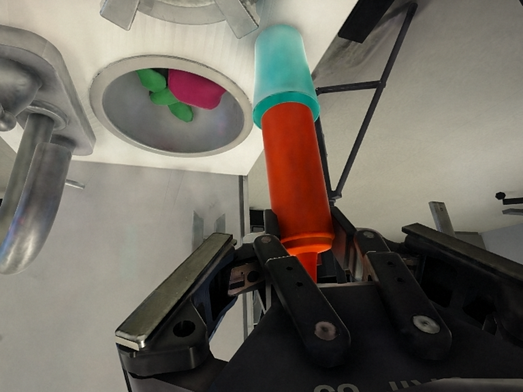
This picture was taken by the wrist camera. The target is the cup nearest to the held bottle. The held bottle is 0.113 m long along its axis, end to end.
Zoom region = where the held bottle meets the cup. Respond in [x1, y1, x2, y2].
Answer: [180, 50, 440, 310]
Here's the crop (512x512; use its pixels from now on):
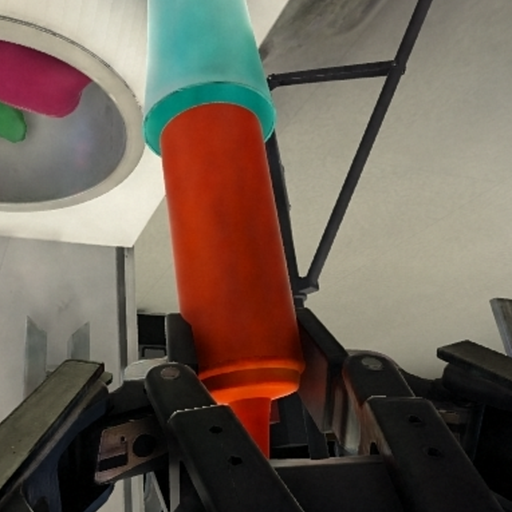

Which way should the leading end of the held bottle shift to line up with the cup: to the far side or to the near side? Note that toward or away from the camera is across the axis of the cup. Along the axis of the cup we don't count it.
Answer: Far side

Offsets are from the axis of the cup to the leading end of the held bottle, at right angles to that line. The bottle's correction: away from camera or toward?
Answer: Away from the camera.

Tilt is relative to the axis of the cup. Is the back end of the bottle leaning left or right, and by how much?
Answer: Right, 2°

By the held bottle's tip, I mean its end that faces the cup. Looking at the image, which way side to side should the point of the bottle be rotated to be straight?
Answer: Right
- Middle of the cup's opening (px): (208, 129)
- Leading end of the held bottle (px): (209, 135)
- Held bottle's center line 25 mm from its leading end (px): (218, 196)
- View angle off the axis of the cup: 53 degrees
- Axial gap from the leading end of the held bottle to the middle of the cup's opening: 5.8 mm
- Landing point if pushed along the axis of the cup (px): (208, 121)
